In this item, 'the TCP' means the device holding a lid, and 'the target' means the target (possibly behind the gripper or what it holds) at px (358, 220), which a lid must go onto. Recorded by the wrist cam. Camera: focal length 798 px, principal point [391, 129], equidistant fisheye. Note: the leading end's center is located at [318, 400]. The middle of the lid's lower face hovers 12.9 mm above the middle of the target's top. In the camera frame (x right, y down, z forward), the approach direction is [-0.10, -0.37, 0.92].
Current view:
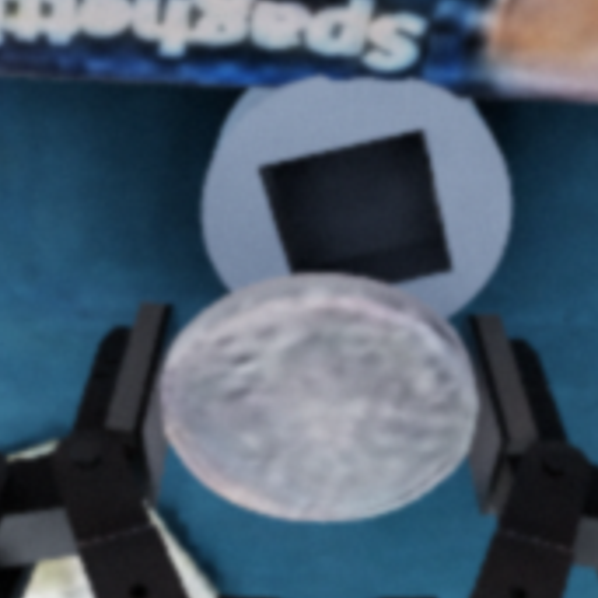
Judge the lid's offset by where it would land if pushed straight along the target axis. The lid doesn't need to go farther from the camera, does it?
No, it doesn't.

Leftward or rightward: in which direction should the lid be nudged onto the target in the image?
Rightward

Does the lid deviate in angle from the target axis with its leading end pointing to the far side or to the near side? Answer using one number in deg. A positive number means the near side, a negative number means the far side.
1

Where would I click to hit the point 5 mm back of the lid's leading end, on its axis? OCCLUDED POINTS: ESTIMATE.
[318, 418]

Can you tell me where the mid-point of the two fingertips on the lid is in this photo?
[319, 349]

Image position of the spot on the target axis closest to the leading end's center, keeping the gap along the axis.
[363, 256]

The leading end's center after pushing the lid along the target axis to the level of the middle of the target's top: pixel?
[316, 360]
